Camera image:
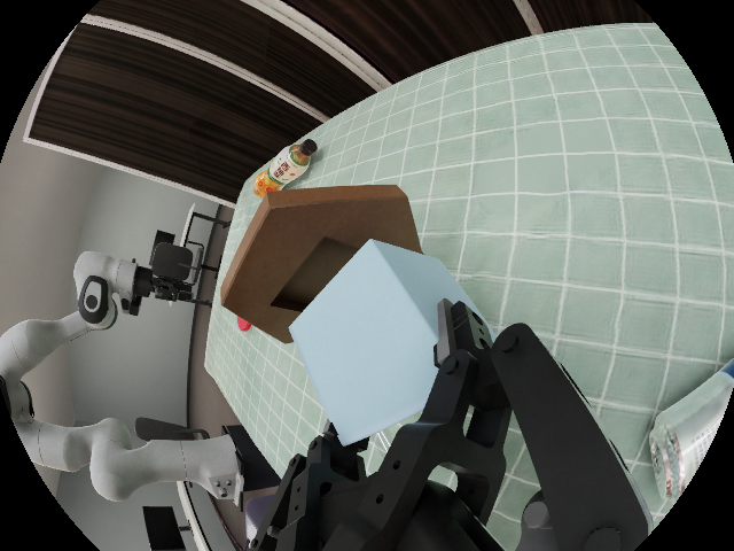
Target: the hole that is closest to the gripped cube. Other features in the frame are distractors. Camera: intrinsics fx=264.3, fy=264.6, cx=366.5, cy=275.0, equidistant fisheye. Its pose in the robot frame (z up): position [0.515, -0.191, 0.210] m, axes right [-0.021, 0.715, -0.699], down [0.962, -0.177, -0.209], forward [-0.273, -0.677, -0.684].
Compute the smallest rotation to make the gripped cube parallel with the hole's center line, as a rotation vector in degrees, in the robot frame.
[5, -7, 2]
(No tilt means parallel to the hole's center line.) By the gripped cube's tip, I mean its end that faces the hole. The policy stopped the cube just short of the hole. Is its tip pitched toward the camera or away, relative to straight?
Its tip is pitched toward the camera.
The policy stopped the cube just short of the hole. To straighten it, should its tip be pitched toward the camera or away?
Its tip should be pitched away from the camera.
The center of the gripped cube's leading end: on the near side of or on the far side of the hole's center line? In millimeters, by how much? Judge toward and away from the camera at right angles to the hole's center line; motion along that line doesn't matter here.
near side, 27.1 mm
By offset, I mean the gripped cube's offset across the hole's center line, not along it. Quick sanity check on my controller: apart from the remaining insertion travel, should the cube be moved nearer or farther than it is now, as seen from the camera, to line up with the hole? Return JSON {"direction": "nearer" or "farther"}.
{"direction": "farther"}
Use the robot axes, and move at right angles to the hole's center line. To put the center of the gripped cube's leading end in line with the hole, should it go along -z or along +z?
-z
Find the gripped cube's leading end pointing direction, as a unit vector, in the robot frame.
[-0.84, -0.52, 0.15]
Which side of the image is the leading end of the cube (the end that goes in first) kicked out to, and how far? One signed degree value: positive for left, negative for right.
4°
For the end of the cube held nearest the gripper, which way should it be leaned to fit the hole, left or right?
left
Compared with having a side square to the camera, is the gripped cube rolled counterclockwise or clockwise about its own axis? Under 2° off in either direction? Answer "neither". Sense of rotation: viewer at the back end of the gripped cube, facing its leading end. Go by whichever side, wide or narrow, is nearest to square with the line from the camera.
counterclockwise
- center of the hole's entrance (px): (333, 285)
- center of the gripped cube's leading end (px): (367, 293)
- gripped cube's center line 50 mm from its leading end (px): (413, 371)
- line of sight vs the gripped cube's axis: 65°
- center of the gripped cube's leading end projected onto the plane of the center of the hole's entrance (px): (346, 251)
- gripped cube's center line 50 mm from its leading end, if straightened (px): (406, 371)
